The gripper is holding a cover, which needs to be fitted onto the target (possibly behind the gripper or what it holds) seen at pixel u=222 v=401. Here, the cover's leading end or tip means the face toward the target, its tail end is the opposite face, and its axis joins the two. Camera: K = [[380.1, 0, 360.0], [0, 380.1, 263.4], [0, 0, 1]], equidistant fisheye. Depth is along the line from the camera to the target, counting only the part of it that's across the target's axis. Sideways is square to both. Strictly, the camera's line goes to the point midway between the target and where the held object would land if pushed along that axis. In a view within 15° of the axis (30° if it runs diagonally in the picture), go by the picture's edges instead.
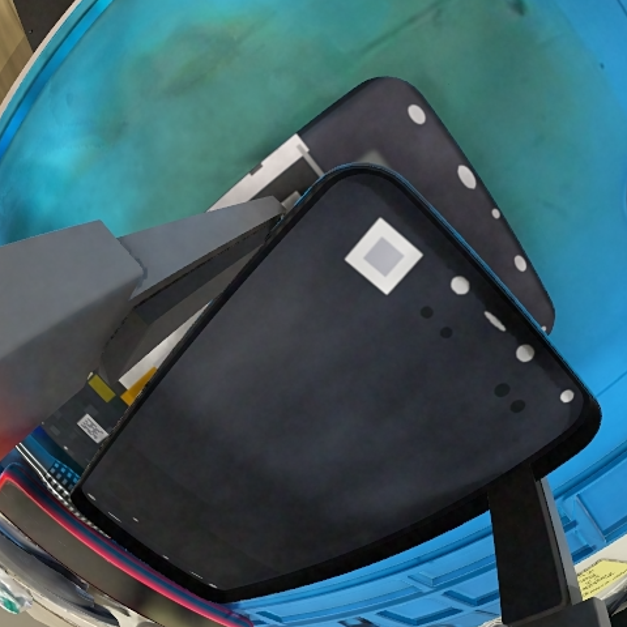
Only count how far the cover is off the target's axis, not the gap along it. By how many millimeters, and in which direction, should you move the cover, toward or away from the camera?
19 mm toward the camera

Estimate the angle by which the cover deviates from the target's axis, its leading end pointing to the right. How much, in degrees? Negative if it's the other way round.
7

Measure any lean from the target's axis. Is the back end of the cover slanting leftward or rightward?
It slants leftward.

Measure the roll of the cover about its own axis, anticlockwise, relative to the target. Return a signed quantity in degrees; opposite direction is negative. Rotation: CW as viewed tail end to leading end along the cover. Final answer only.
8

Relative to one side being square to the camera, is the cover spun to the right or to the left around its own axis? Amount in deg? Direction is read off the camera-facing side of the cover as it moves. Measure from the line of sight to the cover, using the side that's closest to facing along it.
Right, 21 degrees
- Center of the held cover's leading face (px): (250, 486)
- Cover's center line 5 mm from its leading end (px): (244, 500)
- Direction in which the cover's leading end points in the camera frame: [0.09, -0.28, 0.96]
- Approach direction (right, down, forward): [-0.02, -0.31, 0.95]
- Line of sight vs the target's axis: 44 degrees
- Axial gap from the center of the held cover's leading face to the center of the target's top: 9 mm
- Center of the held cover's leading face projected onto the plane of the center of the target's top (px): (256, 462)
